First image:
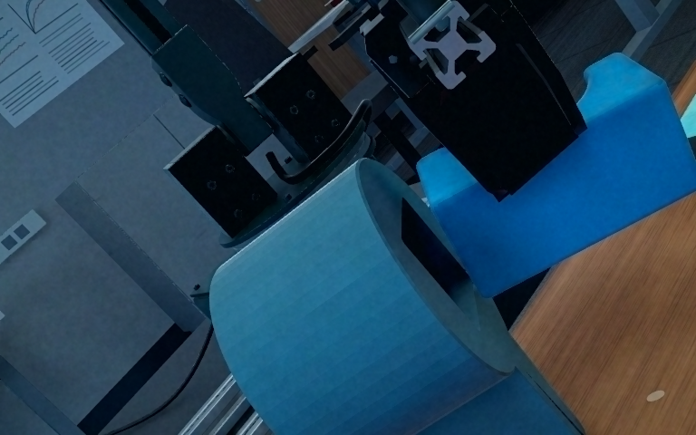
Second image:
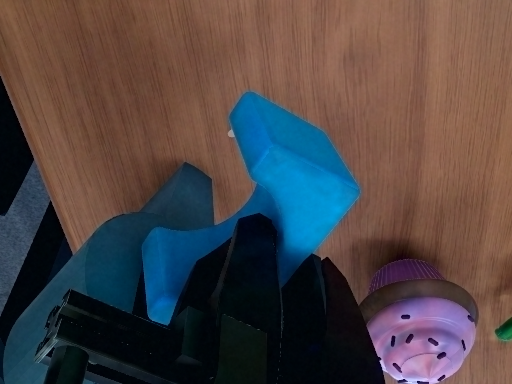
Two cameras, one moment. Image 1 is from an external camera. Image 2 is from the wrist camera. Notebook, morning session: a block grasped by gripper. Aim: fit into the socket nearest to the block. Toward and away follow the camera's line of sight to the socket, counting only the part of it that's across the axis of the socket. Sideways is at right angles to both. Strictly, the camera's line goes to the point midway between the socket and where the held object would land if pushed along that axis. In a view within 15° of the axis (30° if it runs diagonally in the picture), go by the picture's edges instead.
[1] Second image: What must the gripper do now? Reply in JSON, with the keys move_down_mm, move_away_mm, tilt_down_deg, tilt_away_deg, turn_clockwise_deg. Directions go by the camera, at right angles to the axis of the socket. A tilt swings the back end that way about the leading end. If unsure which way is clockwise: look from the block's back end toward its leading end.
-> {"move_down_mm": -0.2, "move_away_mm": 5.3, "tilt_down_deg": 9, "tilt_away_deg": -7, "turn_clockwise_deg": 8}

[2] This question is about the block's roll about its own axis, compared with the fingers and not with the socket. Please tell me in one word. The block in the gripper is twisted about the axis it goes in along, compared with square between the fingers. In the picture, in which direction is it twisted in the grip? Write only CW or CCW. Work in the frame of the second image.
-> CCW

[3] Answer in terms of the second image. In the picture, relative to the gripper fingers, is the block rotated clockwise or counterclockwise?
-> It's rotated counterclockwise.
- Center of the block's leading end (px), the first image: (447, 230)
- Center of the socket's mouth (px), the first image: (439, 261)
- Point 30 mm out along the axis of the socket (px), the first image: (538, 192)
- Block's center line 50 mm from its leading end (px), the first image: (631, 135)
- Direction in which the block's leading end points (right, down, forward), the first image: [-0.87, 0.46, 0.17]
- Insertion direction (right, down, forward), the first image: [-0.77, 0.57, 0.28]
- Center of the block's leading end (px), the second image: (186, 297)
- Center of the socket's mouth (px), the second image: (182, 299)
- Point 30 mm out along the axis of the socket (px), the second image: (245, 243)
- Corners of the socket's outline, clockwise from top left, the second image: (147, 240), (225, 283), (220, 363), (130, 318)
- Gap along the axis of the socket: 6 mm
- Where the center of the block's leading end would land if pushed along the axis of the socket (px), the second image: (174, 308)
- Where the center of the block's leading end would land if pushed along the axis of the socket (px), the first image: (427, 243)

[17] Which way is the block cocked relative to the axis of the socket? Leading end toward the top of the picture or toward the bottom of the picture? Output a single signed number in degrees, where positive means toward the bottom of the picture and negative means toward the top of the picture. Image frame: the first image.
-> -7.9
